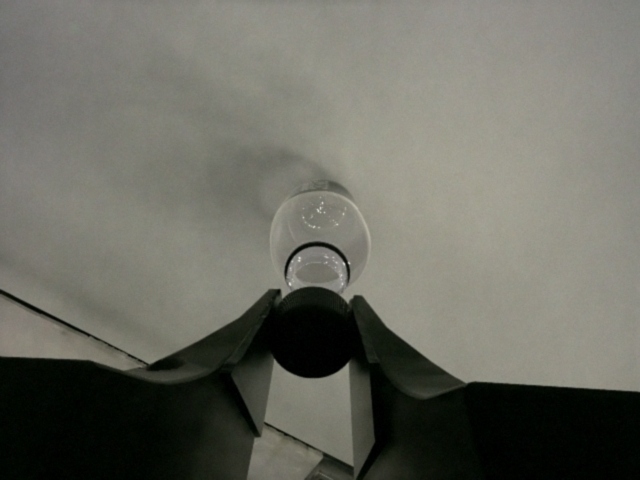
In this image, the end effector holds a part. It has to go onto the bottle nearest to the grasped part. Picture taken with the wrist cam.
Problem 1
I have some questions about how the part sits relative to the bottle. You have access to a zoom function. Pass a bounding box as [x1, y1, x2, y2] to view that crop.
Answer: [270, 210, 410, 350]
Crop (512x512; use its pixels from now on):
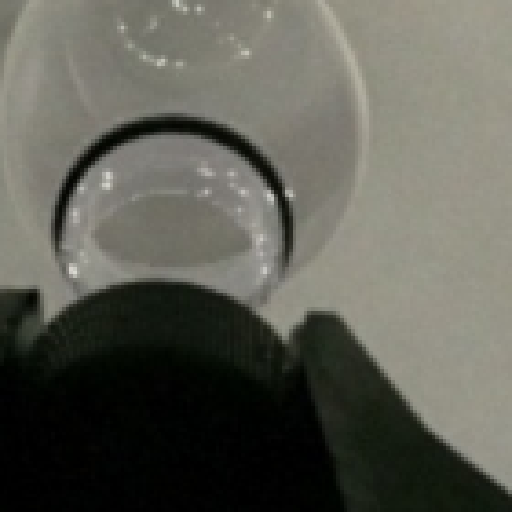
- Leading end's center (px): (159, 410)
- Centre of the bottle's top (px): (170, 281)
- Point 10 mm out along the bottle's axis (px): (167, 319)
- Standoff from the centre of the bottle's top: 22.6 mm
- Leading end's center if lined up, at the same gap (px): (163, 376)
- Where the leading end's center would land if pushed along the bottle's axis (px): (166, 310)

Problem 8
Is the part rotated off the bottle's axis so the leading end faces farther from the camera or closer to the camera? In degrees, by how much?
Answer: 2° closer

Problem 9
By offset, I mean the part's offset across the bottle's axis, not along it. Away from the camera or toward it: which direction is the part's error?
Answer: Away from the camera.

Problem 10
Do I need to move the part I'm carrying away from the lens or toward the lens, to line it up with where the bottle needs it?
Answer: I need to move it toward the lens.
